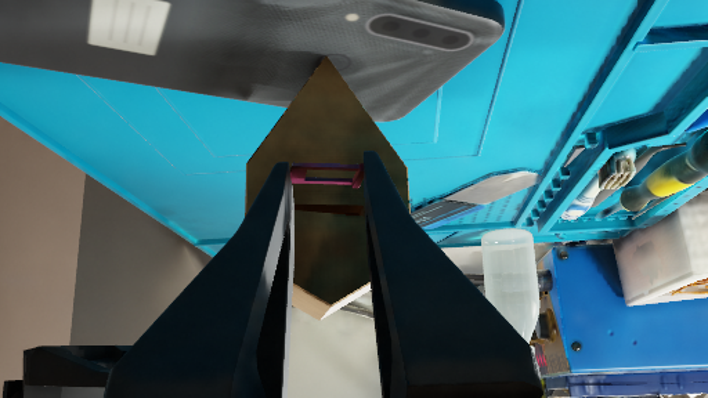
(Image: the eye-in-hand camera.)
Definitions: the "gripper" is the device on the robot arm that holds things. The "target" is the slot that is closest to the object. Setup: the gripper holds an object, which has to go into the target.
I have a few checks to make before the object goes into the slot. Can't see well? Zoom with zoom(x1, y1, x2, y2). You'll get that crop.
zoom(250, 110, 410, 270)
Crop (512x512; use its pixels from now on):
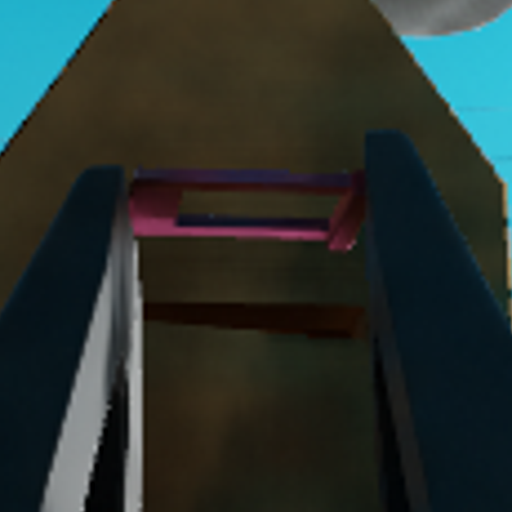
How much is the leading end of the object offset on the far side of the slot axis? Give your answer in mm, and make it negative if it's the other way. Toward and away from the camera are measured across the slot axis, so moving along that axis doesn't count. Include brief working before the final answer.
Leading end at [236, 237], slot at [255, 320]
Gap along the axis ≈ 11.1 mm
Pushed straight in, it lands at [222, 278]
Its miss has a component of 28.0 px away from the camera
Scale that way ≈ 10.89 px/mm
Offset = 28.0 / 10.89 = 2.6 mm
=> 2.6
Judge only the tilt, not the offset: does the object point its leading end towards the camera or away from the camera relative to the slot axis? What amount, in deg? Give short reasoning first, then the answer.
Leading end at [236, 237]
10 mm back along its center line: [252, 194]
If it were straight, that would be at [251, 195]
The difference has a component of 1.6 px away from the camera
At about 12.02 px/mm, that's 1.6 / 12.02 = 0.1 mm
Its rear end leans asin(0.1 / 10) = 1° that way, so its leading end points towards the camera
=> Towards, 1 deg
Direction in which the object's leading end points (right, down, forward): [-0.17, 0.31, 0.94]
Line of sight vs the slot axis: 18 deg
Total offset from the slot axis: 4.8 mm
